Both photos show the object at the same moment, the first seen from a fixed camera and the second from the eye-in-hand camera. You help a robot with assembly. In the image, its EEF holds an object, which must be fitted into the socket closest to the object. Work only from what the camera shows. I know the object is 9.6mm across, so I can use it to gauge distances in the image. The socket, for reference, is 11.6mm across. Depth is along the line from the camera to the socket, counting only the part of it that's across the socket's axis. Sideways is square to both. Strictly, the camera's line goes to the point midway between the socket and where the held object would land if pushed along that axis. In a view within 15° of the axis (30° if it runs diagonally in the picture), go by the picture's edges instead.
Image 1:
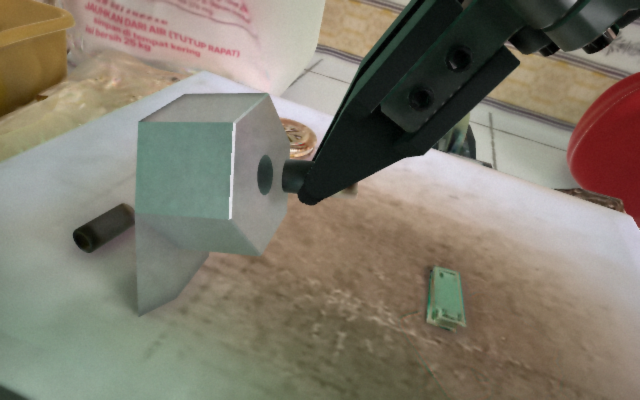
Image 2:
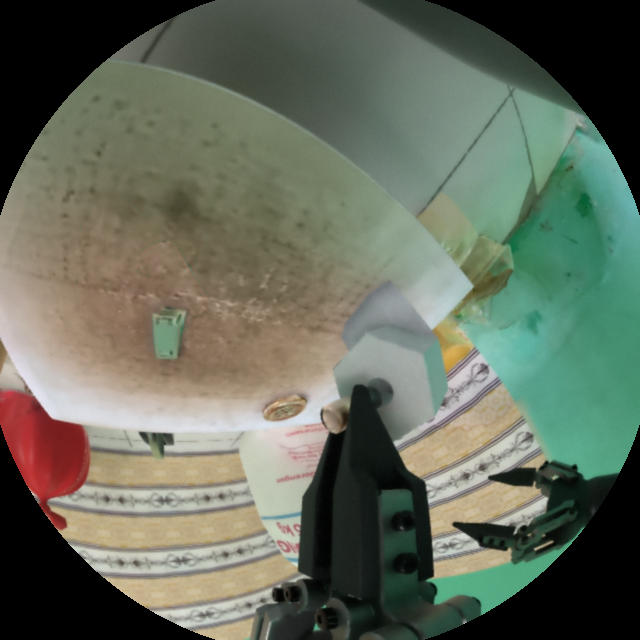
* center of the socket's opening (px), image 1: [265, 175]
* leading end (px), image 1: [285, 175]
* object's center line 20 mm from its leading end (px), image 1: [356, 182]
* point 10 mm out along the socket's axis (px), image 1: [299, 176]
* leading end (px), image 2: [371, 398]
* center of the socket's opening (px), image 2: [379, 392]
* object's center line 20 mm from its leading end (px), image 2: [331, 419]
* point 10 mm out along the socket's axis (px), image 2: [366, 402]
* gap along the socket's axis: 5.9 mm
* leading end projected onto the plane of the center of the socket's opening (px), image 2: [379, 392]
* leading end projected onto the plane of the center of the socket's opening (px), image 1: [265, 174]
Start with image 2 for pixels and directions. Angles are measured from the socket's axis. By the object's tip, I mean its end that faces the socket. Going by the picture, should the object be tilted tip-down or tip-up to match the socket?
tip-up
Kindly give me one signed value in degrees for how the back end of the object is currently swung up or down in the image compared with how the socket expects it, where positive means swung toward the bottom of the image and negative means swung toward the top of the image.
-7°
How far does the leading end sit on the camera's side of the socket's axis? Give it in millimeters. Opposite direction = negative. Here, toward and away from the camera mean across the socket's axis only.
-0.3
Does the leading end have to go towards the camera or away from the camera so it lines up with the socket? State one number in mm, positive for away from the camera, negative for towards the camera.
-0.3
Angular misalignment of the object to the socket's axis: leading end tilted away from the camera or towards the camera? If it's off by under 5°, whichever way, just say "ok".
towards
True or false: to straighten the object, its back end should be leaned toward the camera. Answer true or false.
true
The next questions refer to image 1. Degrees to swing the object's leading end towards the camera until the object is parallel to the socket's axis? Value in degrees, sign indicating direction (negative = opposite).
-9
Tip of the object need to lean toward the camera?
No
